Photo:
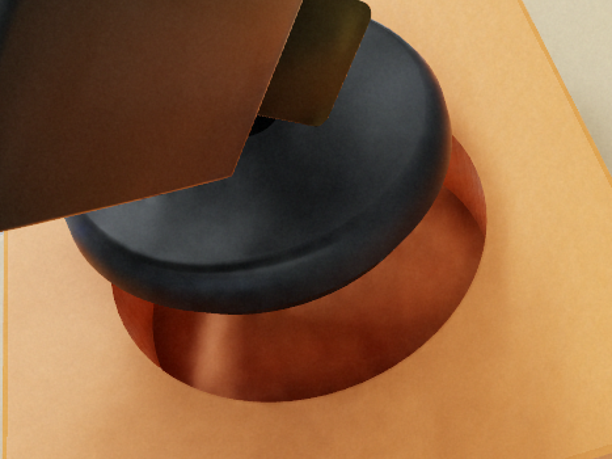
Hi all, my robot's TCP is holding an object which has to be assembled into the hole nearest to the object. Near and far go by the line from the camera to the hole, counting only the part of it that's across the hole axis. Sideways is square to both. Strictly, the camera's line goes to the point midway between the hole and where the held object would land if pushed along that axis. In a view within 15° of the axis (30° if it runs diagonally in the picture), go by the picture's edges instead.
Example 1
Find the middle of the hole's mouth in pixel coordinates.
(297, 226)
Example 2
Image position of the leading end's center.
(266, 174)
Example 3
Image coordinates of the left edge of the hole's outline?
(113, 298)
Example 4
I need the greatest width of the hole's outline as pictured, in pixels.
386
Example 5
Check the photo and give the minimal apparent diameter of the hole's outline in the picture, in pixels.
302
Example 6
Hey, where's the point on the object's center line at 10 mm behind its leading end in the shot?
(254, 139)
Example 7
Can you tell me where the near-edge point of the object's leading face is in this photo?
(316, 299)
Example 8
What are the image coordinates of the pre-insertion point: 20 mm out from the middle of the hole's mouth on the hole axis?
(272, 164)
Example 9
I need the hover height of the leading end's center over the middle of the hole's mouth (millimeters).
6.9
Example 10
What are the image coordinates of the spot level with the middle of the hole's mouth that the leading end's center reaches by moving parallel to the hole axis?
(275, 195)
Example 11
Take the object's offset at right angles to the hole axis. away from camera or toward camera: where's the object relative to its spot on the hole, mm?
away from camera, 9.8 mm
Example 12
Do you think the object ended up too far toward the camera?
No
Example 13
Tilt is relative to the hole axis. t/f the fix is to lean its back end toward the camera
true
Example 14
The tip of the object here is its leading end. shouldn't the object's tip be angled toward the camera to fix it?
no
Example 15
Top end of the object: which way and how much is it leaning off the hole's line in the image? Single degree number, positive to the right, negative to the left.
2°
